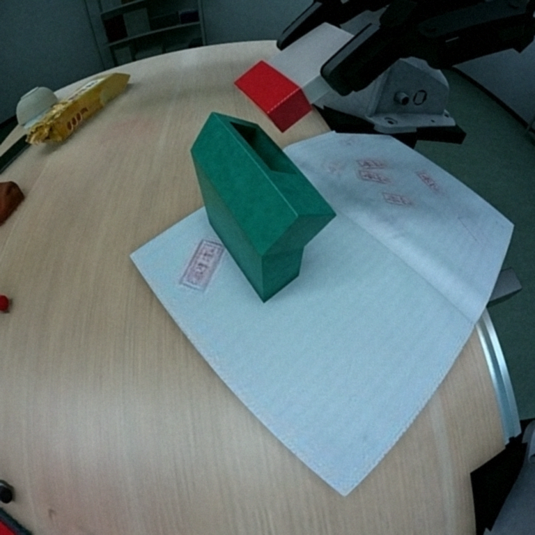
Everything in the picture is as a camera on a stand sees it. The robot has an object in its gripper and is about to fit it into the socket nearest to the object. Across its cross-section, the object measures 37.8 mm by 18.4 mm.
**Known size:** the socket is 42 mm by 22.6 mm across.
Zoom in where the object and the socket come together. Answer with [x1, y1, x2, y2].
[120, 0, 430, 310]
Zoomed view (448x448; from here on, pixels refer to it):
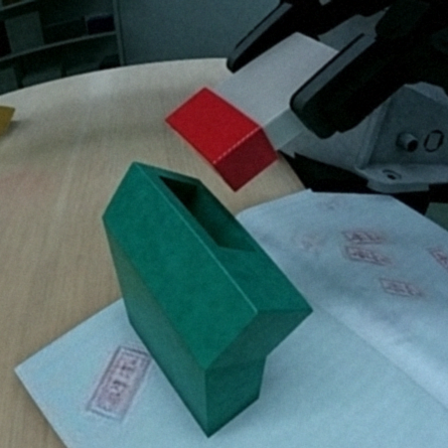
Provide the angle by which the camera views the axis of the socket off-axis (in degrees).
71.6°
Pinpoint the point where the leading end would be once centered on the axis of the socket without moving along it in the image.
(230, 180)
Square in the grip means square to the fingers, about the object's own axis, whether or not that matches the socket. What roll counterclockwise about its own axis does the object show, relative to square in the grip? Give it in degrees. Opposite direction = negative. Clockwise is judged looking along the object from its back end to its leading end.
+0.3
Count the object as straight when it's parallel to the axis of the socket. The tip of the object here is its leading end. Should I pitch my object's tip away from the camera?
Yes.
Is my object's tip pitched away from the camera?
No.
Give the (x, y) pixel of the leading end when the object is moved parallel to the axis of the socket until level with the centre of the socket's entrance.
(176, 185)
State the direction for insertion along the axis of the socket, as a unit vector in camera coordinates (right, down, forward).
[-0.56, 0.57, 0.61]
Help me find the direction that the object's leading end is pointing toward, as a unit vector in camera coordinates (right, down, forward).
[-0.75, 0.58, 0.31]
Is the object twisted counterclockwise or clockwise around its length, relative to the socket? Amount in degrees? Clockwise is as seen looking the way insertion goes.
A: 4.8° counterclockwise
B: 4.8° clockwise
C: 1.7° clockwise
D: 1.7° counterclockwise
B
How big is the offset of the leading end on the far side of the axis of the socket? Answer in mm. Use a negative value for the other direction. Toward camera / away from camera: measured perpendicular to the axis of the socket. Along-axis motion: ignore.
+7.8
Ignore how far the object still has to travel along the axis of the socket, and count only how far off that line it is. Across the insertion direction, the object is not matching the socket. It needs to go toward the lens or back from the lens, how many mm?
Toward the lens, 7.8 mm.
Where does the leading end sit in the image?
(198, 154)
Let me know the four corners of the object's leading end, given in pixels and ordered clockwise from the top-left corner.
(163, 119), (212, 165), (235, 193), (187, 145)
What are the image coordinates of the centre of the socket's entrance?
(207, 212)
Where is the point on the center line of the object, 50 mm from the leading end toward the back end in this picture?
(301, 76)
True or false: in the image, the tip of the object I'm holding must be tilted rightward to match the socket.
True
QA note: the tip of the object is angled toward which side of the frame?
Left
